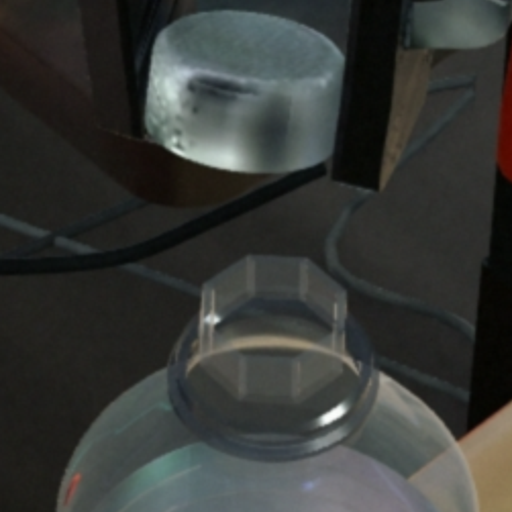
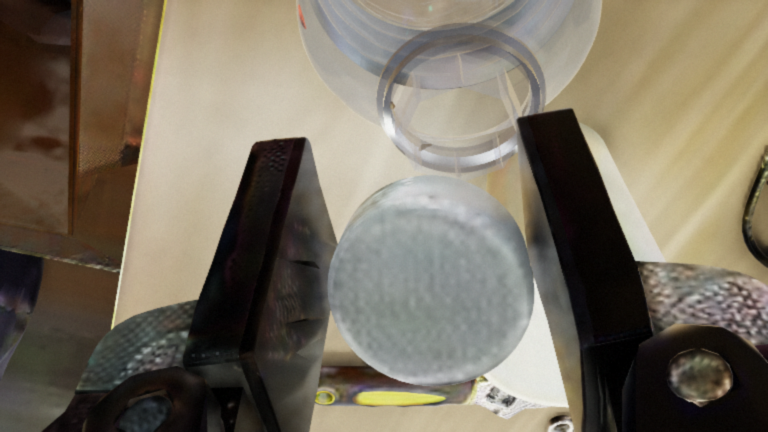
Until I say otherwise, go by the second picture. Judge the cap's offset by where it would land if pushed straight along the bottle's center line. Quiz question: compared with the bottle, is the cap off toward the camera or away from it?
Toward it
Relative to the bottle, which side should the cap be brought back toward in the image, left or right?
Right
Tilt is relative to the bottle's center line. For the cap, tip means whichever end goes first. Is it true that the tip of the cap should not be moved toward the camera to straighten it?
No
